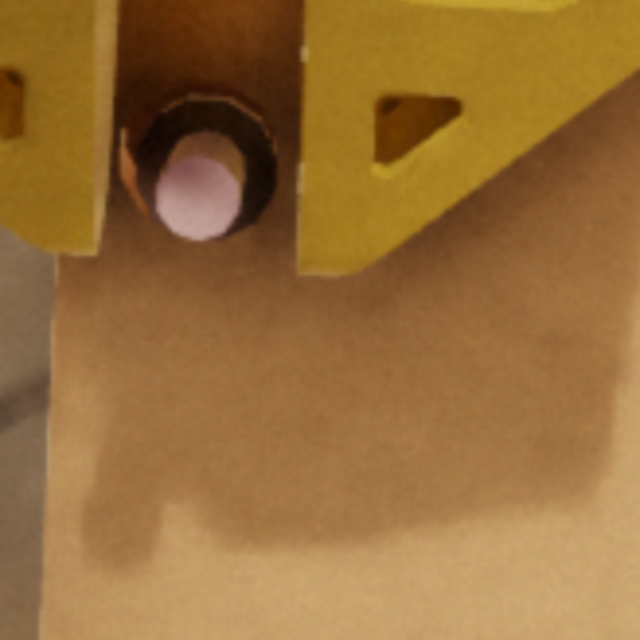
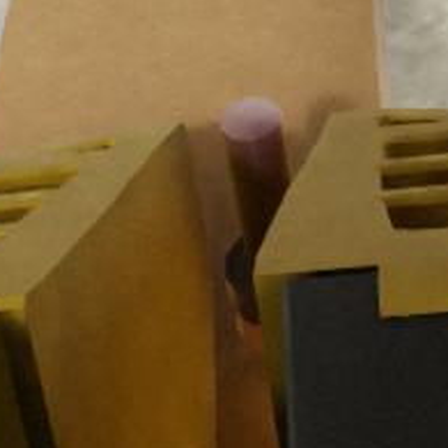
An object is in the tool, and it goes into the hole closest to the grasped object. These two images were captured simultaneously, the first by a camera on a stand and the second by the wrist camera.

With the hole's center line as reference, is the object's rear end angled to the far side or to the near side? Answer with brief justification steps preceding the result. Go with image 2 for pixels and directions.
If it were straight, the object would be seen about 44° from end-on
It's seen about 41° from end-on
Its rear end leans 44 - 41 = 3° to the near side, so its leading end points to the far side
Answer: Near side
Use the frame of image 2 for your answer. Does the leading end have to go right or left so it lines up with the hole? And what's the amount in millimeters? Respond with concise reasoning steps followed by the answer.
Leading end at (282, 287), hole at (293, 310)
Gap along the axis ≈ 2.7 mm
Pushed straight in, it lands at (287, 310)
Its miss has a component of 6.6 px left
Scale that way ≈ 12.64 px/mm
Offset = 6.6 / 12.64 = 0.5 mm
Answer: Right, 0.5 mm
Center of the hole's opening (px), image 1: (198, 156)
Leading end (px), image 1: (207, 164)
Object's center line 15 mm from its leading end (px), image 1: (203, 192)
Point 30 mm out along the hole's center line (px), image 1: (192, 240)
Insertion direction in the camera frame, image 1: [-0.12, -0.18, 0.98]
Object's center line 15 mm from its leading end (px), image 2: (254, 151)
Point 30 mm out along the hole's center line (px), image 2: (231, 11)
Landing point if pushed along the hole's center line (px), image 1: (207, 158)
